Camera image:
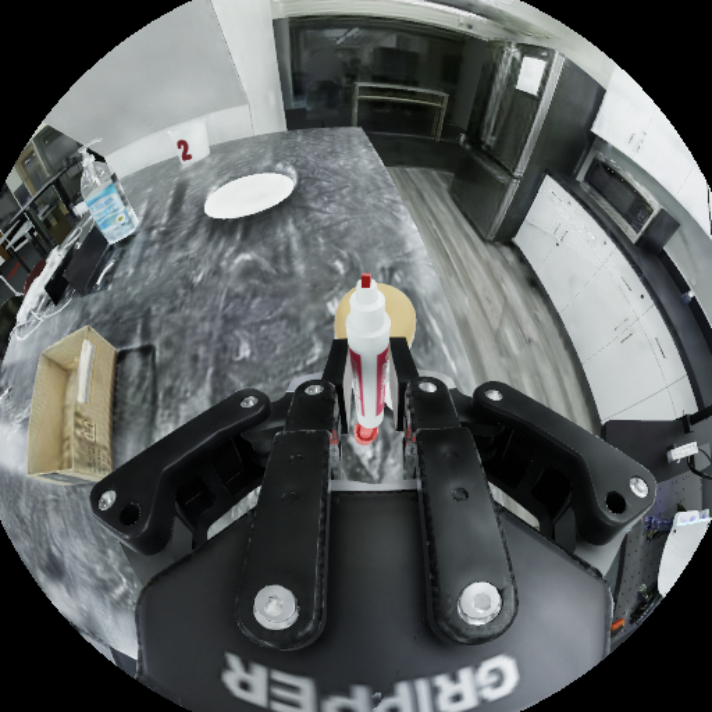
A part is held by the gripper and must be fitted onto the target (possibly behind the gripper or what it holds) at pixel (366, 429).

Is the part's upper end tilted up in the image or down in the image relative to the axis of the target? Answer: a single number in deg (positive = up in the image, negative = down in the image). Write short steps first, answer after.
Lower end at [370, 416]
50 mm back along its center line: [369, 378]
If it were straight, that would be at [379, 391]
The difference has a component of 12.9 px up in the image
At about 1.87 px/mm, that's 12.9 / 1.87 = 6.9 mm
Its upper end leans asin(6.9 / 50) = 8° that way, so its lower end points down in the image
Answer: +8

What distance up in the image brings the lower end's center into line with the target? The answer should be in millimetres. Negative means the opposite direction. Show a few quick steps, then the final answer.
Lower end at [370, 416], target at [366, 429]
Gap along the axis ≈ 29.4 mm
Pushed straight on, it lands at [366, 426]
Its miss has a component of 2.8 px up in the image
Scale that way ≈ 1.26 px/mm
Offset = 2.8 / 1.26 = 2.2 mm
Answer: -2.2

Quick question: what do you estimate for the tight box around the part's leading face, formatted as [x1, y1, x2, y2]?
[357, 405, 382, 428]

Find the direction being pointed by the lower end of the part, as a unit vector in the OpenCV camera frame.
[0.05, 0.58, 0.81]

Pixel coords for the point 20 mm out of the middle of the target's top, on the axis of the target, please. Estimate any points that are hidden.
[368, 423]
